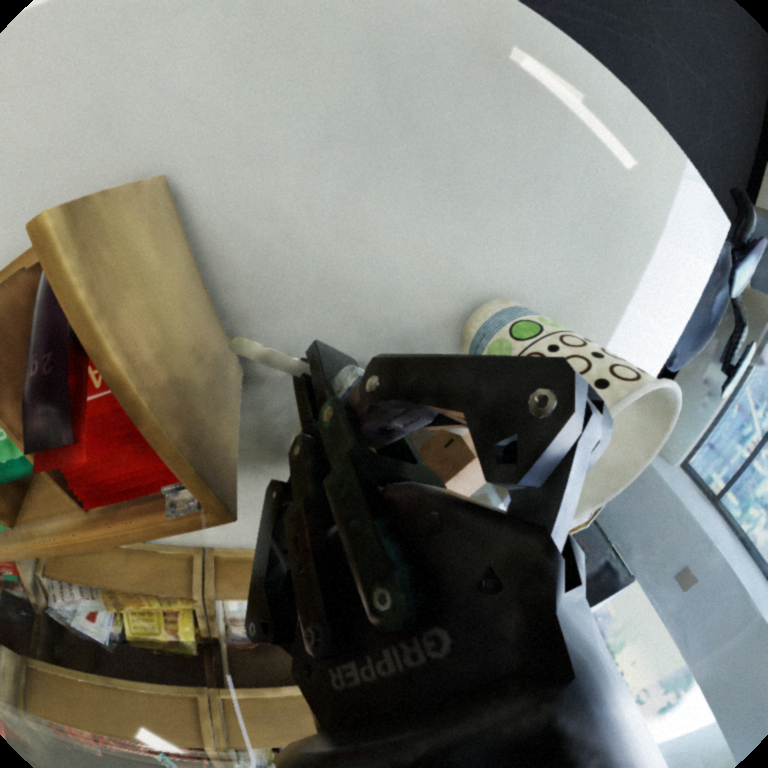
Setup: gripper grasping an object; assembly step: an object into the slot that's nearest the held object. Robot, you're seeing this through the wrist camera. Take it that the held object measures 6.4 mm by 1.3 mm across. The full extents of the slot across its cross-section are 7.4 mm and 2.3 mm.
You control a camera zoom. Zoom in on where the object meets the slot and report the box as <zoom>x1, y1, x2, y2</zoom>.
<zoom>440, 370, 540, 470</zoom>
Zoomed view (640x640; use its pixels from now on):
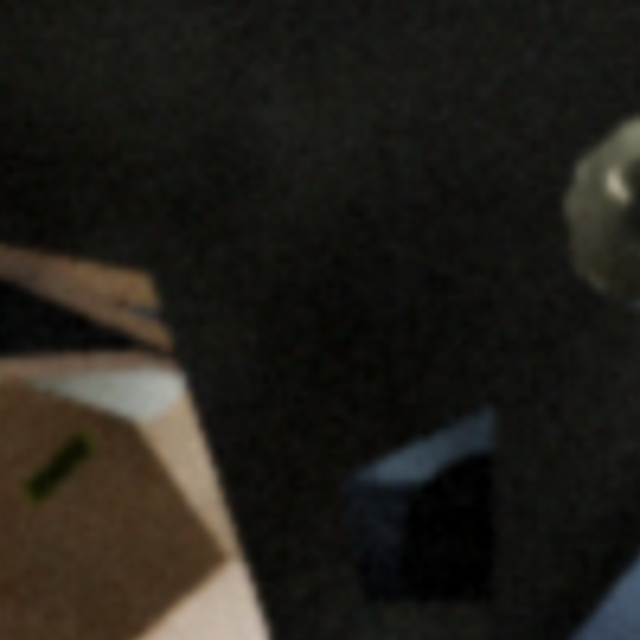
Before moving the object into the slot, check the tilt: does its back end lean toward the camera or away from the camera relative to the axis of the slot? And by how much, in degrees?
Hard to tell from this view: somewhere between 0 degrees and 29 degrees away. I'd look again from closer, or from another side.
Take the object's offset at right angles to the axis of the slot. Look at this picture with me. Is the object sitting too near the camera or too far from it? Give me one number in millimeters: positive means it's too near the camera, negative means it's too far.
+9.8 mm
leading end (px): [173, 396]
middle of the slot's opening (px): [58, 468]
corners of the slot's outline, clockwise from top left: [23, 485], [80, 433], [93, 452], [36, 504]
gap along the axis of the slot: 1.2 mm
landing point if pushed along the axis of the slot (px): [179, 399]
